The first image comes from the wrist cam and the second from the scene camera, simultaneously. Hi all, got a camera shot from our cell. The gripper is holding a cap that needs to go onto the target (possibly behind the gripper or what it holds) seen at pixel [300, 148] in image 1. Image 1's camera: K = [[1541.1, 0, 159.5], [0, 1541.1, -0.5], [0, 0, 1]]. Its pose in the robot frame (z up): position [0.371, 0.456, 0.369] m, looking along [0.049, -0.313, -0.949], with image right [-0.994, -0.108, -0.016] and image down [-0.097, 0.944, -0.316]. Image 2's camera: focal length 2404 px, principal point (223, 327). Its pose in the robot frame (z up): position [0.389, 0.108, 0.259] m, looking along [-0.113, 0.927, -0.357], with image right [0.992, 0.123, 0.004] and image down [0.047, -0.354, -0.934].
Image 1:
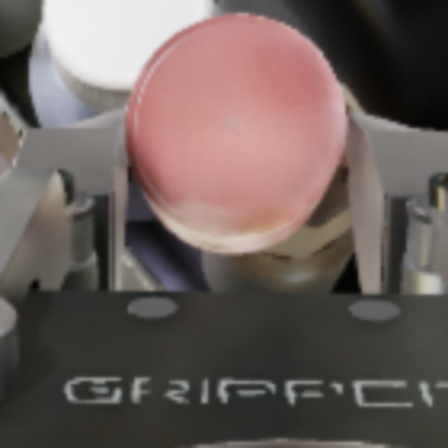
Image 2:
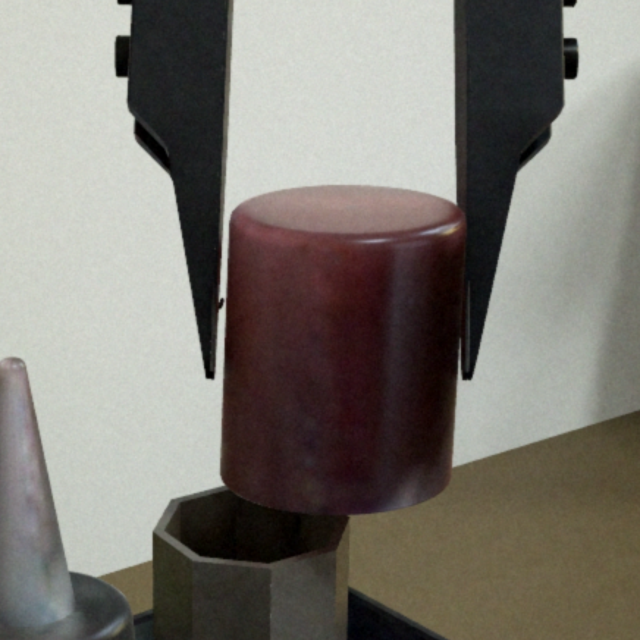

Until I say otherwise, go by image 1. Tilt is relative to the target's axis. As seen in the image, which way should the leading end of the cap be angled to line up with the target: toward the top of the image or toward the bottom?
bottom
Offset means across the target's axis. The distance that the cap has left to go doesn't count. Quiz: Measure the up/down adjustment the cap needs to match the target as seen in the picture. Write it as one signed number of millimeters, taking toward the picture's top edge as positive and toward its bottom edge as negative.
+3 mm
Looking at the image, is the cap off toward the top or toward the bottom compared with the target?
It's off toward the bottom of the image.
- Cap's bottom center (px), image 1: (234, 155)
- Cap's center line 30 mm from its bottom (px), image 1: (240, 127)
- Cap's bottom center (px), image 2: (335, 476)
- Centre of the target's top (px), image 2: (251, 524)
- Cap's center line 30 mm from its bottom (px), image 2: (339, 258)
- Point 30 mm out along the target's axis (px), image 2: (253, 314)
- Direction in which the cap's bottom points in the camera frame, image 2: [-0.01, 0.96, 0.27]
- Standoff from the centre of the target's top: 6 mm
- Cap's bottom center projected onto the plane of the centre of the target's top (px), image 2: (334, 517)
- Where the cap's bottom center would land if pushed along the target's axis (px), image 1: (233, 163)
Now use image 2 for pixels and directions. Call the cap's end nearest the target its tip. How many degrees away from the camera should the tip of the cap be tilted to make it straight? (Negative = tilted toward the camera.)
5°
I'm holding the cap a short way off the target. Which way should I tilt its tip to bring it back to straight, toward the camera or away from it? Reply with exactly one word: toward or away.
away
